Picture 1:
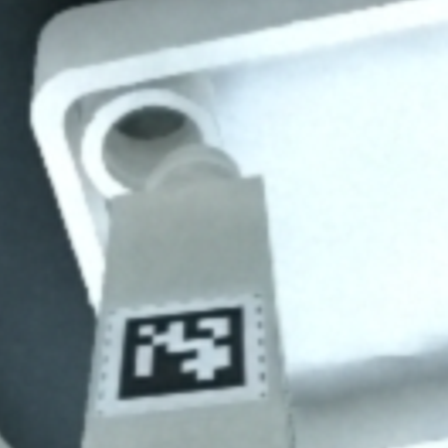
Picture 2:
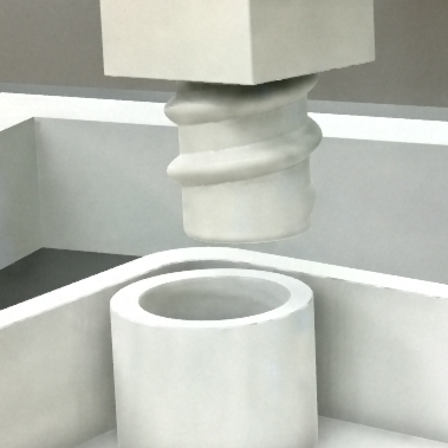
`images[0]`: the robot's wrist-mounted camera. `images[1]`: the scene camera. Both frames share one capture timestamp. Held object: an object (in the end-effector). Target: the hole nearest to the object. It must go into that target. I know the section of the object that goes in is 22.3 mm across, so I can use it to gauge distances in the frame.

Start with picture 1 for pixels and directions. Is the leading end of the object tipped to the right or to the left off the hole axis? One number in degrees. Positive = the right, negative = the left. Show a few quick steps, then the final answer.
Leading end at (198, 181)
50 mm back along its center line: (198, 320)
If it were straight, that would be at (216, 329)
The difference has a component of 17.0 px to the left
At about 5.34 px/mm, that's 17.0 / 5.34 = 3.2 mm
Its tail end leans asin(3.2 / 50) = 4° that way, so its leading end points to the right
Answer: +4
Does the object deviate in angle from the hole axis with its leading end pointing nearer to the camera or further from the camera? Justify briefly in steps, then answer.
If it were straight, the object would be seen about 34° from end-on
It's seen about 31° from end-on
Its tail end leans 34 - 31 = 3° nearer to the camera, so its leading end points further from the camera
Answer: Further
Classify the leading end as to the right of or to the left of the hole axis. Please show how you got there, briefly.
Leading end at (198, 181), hole at (154, 152)
Gap along the axis ≈ 12.6 mm
Pushed straight in, it lands at (194, 151)
Its miss has a component of 40.2 px to the right
Scale that way ≈ 4.28 px/mm
Offset = 40.2 / 4.28 = 9.4 mm
Answer: Right
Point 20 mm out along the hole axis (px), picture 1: (157, 201)
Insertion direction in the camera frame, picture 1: [-0.09, -0.62, 0.78]
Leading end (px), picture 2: (248, 232)
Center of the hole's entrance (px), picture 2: (213, 297)
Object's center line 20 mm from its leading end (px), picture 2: (242, 105)
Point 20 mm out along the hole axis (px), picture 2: (207, 177)
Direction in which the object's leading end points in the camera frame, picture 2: [0.04, 0.98, 0.21]
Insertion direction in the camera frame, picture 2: [0.03, 0.96, 0.29]
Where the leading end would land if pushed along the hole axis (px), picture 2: (251, 309)
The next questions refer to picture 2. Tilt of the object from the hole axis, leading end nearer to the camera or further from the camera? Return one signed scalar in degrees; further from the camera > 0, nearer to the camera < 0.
-5
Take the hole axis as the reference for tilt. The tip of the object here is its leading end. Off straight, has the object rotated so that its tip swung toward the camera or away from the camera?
Toward the camera
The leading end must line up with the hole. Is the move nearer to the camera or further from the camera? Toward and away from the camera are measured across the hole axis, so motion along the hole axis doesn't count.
Further
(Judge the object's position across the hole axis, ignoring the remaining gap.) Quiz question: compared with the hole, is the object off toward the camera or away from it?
Toward it
